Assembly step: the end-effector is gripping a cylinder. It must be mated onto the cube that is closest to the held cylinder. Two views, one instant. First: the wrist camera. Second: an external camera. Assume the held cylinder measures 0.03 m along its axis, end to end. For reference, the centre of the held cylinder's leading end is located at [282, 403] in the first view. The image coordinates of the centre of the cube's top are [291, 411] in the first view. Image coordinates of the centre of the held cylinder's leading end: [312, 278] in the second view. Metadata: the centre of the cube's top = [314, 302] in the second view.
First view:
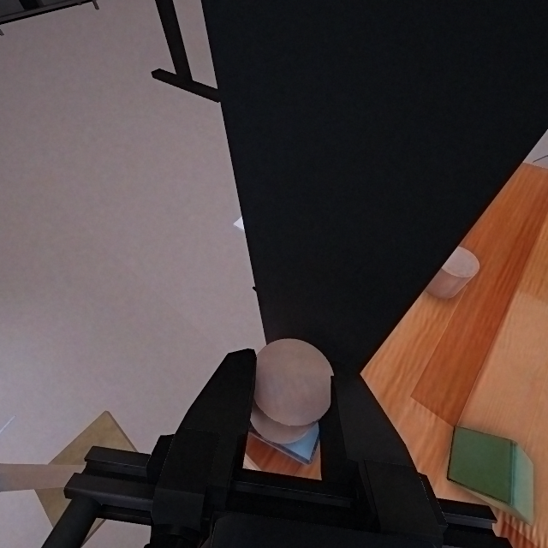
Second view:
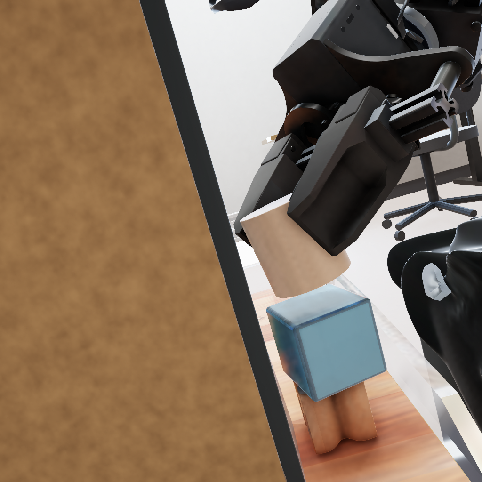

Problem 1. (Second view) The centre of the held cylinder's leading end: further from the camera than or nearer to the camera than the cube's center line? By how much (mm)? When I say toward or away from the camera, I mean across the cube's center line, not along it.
4 mm nearer
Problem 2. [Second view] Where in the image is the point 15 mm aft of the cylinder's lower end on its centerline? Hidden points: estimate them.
[294, 240]
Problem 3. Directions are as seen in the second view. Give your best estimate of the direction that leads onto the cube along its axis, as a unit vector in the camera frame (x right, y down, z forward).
[0.27, 0.95, 0.17]
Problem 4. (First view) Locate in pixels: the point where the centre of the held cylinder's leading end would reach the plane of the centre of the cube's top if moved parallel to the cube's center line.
[282, 407]
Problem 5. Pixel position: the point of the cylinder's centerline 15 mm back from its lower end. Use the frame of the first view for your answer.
[286, 391]
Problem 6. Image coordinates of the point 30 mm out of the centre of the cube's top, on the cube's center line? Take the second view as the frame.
[293, 225]
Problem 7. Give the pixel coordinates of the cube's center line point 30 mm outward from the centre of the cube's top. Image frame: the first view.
[291, 397]
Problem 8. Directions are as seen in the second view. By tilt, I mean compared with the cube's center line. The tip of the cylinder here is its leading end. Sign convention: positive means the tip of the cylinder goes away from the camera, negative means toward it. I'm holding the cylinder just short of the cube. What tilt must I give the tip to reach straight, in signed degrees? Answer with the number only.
2
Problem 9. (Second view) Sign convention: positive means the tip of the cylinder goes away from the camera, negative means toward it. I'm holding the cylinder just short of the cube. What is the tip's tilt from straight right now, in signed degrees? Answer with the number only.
-2
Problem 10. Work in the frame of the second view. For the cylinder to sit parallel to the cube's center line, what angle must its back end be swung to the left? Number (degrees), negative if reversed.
-10
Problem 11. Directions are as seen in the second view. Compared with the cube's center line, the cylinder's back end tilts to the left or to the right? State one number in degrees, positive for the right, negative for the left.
-10
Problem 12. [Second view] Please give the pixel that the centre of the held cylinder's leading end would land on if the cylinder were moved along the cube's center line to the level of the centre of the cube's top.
[319, 305]
